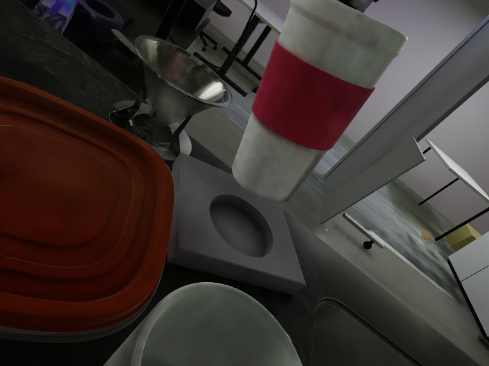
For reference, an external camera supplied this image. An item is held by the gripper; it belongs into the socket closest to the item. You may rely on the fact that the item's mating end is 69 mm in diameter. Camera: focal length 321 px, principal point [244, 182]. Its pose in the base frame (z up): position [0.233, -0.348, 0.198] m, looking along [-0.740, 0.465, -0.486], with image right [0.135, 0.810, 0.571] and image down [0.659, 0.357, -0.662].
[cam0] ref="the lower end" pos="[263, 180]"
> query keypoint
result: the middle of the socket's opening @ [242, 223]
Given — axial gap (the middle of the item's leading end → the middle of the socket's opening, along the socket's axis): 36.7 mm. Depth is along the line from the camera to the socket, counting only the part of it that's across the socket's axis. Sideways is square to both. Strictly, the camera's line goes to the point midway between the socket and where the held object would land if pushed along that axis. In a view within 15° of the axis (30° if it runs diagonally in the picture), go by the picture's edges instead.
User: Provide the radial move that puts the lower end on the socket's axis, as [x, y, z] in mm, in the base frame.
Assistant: [28.7, -3.7, 0.0]

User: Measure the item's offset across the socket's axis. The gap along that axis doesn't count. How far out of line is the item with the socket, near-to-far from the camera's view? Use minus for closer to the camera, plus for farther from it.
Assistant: +25.4 mm

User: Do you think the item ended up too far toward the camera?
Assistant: No

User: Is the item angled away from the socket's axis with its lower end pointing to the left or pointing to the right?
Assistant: right

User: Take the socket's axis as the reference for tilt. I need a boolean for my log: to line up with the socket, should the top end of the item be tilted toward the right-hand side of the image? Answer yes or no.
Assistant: yes

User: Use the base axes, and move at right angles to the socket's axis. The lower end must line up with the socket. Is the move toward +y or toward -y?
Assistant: -y

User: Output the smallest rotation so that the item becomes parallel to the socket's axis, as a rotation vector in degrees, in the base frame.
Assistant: [-12, 4, 0]

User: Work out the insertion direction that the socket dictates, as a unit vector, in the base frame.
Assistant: [0.00, 0.00, -1.00]

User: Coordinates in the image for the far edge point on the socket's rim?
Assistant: [255, 208]

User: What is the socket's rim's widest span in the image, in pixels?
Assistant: 78 px

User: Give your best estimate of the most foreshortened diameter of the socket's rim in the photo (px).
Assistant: 44 px

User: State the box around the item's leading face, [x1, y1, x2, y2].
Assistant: [231, 160, 294, 203]

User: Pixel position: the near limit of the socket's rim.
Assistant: [226, 242]

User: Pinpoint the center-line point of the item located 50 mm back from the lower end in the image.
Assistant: [285, 137]

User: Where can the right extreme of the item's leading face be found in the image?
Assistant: [292, 198]

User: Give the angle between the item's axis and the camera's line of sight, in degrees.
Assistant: 61 degrees

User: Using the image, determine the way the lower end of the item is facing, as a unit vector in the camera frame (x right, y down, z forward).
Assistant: [-0.38, 0.77, 0.52]

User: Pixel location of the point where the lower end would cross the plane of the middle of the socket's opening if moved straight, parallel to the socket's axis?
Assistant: [242, 204]

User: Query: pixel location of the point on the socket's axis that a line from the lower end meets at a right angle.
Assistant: [265, 199]

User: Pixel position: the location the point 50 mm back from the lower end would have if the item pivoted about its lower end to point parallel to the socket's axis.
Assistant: [296, 144]

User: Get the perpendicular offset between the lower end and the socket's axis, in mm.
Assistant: 29.0 mm
